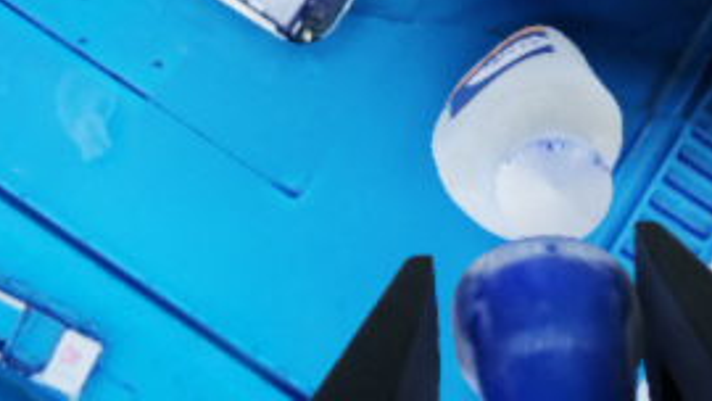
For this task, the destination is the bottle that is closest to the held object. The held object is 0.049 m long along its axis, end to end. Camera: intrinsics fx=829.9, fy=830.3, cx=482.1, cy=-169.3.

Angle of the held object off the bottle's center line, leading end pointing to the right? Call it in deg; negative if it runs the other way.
0

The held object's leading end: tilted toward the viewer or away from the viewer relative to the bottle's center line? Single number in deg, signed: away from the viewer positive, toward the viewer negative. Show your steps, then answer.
Leading end at [543, 305]
10 mm back along its center line: [555, 378]
If it were straight, that would be at [549, 349]
The difference has a component of 32.4 px away from the viewer
At about 9.54 px/mm, that's 32.4 / 9.54 = 3.4 mm
Its back end leans asin(3.4 / 10) = 20° that way, so its leading end points toward the viewer
Answer: -20

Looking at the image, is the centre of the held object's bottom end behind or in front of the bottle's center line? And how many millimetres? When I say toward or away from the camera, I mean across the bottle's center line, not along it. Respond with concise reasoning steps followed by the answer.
Leading end at [543, 305], bottle at [553, 189]
Gap along the axis ≈ 25.1 mm
Pushed straight on, it lands at [531, 226]
Its miss has a component of 32.4 px away from the viewer
Scale that way ≈ 6.8 px/mm
Offset = 32.4 / 6.8 = 4.8 mm
Answer: Behind, 4.8 mm
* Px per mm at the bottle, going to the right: 6.5
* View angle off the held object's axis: 45 degrees
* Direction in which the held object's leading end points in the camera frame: [-0.06, -0.25, 0.97]
